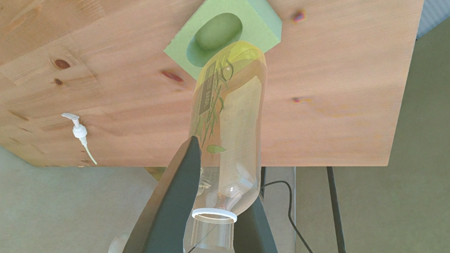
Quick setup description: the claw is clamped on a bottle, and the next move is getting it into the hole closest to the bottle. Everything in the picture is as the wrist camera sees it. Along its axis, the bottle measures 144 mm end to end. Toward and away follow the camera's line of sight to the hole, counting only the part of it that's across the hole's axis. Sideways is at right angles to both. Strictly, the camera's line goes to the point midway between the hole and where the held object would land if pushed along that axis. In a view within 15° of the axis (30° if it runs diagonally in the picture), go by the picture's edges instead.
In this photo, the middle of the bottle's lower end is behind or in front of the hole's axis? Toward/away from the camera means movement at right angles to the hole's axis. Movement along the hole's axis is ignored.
In front
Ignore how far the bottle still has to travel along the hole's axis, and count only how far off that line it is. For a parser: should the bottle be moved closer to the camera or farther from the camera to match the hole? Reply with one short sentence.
It should be moved farther from the camera.
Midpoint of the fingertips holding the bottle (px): (216, 158)
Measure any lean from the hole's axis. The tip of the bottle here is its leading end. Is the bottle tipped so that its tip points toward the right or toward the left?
Its tip points toward the left.
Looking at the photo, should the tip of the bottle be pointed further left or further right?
It should be pointed further right.
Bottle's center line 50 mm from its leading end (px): (224, 108)
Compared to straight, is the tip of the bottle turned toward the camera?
Yes
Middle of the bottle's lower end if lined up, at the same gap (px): (201, 63)
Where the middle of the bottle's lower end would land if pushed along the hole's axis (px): (236, 45)
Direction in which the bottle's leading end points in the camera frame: [0.10, -0.79, 0.60]
